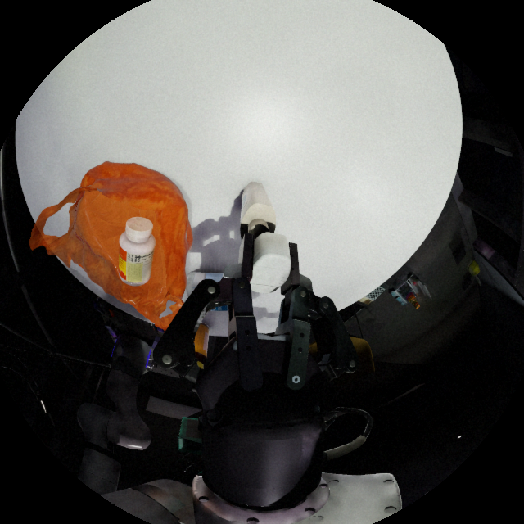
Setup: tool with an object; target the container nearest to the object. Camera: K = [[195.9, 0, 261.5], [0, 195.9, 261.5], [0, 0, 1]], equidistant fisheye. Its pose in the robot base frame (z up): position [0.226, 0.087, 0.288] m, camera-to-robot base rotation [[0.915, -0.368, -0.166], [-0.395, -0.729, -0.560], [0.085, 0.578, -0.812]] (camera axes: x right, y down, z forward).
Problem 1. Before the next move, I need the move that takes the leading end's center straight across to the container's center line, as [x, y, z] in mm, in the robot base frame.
[-1.1, 11.0, 0.0]

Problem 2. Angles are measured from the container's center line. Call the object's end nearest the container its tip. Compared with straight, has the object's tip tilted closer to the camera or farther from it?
Closer to the camera.

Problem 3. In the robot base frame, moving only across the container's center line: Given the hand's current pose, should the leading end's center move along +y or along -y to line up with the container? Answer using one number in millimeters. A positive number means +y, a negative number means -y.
11

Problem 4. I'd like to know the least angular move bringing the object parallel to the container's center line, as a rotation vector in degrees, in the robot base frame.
[-11, 8, 0]

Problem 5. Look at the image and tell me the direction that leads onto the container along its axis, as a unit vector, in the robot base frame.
[0.00, 0.00, -1.00]

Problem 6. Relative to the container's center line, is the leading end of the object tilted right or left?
right

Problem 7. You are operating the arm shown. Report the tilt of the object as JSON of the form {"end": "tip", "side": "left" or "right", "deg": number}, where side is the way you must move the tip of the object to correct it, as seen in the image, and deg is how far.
{"end": "tip", "side": "left", "deg": 5}

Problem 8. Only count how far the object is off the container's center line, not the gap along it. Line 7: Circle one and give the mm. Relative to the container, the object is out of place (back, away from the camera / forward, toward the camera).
Back, away from the camera, 10 mm

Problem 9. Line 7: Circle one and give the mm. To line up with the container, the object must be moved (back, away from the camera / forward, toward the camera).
Forward, toward the camera, 10 mm
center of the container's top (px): (259, 233)
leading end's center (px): (267, 254)
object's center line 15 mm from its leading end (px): (268, 268)
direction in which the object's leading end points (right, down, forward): [-0.02, -0.75, 0.66]
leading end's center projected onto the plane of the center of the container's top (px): (265, 243)
